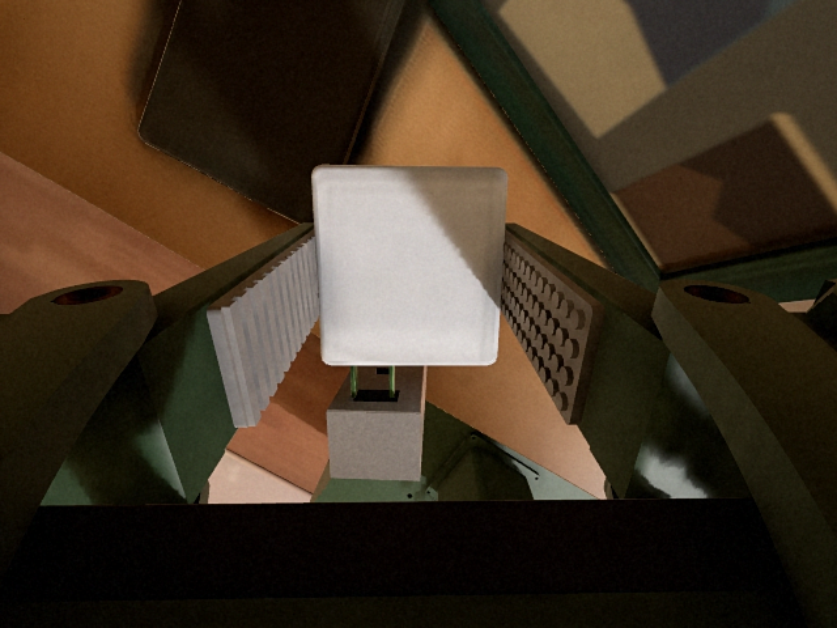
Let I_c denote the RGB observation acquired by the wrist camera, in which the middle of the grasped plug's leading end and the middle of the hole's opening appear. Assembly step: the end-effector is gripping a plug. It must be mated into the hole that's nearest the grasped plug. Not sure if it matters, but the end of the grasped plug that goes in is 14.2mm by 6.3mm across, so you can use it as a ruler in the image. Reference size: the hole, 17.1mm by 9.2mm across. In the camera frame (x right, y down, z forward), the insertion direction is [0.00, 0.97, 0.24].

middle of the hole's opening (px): (374, 395)
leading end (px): (373, 393)
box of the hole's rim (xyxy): [347, 389, 399, 402]
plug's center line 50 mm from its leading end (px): (370, 244)
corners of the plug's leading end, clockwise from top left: (353, 390), (394, 389), (393, 398), (351, 398)
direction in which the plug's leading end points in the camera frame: [-0.01, 0.97, 0.23]
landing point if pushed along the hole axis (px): (373, 398)
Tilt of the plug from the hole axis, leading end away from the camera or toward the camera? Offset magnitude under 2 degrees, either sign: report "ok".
ok
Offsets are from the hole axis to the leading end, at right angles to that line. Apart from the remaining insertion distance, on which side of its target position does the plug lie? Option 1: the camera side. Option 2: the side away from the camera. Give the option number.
1
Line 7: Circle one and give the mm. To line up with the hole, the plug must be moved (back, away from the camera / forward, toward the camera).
Back, away from the camera, 2.6 mm
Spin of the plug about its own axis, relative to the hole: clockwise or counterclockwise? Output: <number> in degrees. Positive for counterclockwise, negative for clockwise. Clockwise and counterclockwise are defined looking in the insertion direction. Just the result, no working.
+4
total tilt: 1 degree
